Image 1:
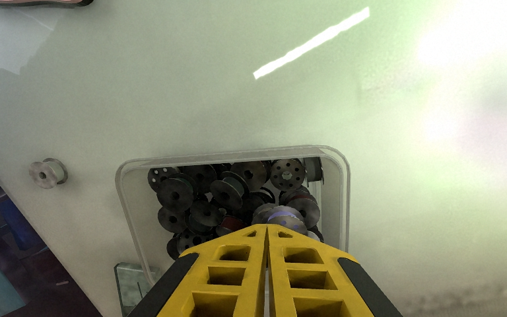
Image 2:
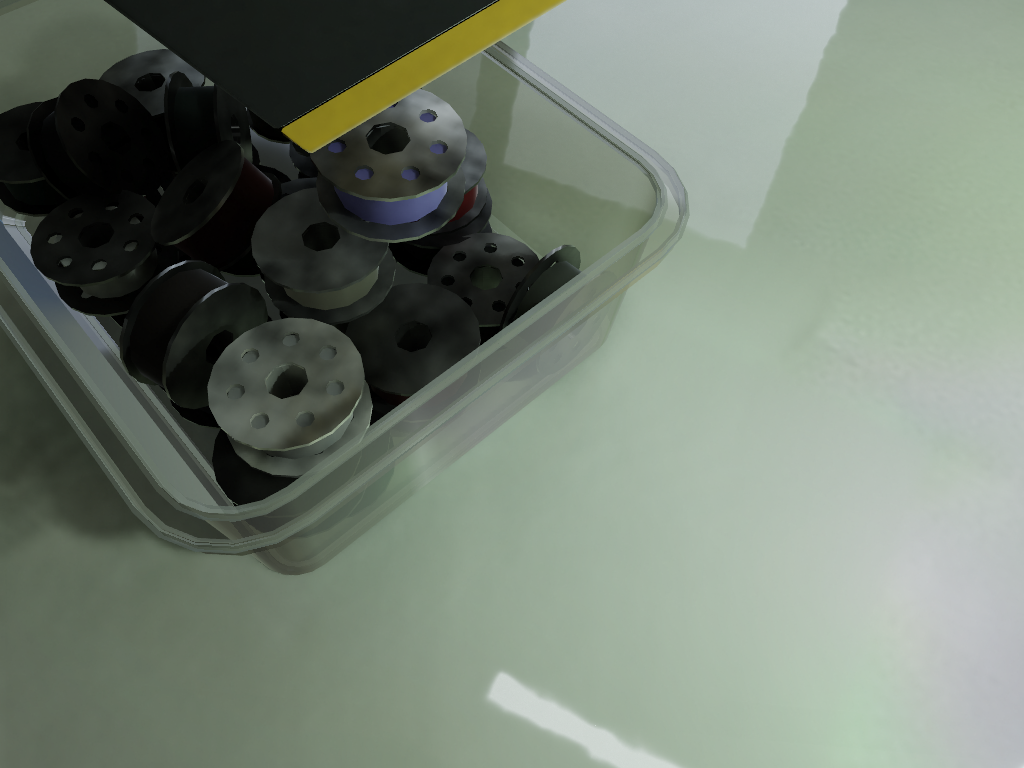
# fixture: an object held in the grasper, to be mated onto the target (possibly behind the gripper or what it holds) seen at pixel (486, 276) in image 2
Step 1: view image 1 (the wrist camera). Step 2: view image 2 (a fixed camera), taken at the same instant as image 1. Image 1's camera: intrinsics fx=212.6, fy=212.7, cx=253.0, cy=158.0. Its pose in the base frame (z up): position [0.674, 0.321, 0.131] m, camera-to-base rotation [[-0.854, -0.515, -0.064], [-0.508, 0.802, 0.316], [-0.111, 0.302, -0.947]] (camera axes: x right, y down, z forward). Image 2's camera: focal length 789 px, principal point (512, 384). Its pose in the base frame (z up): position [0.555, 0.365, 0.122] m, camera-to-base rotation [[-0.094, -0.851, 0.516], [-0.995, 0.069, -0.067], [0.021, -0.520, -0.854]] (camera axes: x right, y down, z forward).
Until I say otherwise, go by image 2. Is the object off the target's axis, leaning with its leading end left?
yes
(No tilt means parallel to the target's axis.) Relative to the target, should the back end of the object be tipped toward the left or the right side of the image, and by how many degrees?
Toward the left side, 3 degrees
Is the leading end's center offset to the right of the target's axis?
no
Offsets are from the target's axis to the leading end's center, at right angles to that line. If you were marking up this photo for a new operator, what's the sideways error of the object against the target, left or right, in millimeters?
Left, 14 mm
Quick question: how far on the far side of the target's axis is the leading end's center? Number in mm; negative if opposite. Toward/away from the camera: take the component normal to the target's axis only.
-5
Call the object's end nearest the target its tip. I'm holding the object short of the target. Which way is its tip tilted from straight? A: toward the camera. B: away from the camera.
B
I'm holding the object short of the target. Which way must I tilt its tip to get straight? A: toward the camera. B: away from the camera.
A
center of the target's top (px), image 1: (287, 175)
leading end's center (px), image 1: (282, 224)
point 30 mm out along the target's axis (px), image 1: (289, 200)
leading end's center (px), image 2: (391, 184)
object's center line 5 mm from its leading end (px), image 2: (389, 158)
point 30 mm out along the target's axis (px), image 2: (484, 145)
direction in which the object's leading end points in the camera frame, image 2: [-0.08, 0.48, 0.87]
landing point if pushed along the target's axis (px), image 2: (409, 305)
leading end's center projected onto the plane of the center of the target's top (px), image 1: (281, 197)
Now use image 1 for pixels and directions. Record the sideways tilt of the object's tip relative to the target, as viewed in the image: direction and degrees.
Left, 4°
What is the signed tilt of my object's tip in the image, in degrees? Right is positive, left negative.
-4°
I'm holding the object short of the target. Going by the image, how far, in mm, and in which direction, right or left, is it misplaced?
4 mm, left
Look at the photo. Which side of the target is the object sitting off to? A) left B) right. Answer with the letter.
A
